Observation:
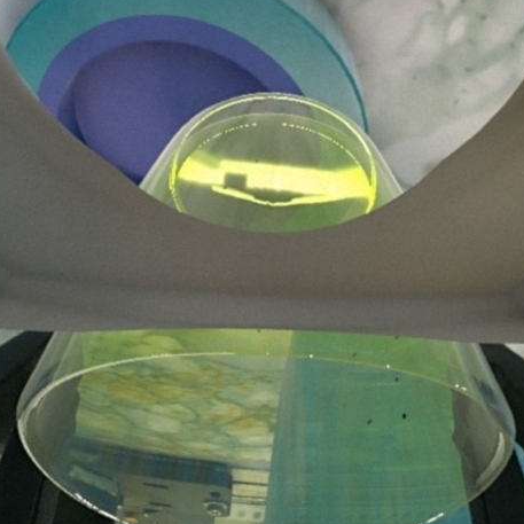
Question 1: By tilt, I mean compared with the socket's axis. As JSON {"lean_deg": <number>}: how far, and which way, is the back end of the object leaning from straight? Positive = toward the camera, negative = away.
{"lean_deg": 4}

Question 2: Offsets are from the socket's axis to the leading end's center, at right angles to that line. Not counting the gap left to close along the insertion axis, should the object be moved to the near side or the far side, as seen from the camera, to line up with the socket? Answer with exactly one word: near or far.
near

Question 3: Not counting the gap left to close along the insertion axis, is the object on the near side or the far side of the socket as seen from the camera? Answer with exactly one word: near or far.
far

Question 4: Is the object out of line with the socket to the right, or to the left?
right

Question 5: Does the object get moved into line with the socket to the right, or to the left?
left

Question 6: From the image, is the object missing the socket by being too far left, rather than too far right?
No
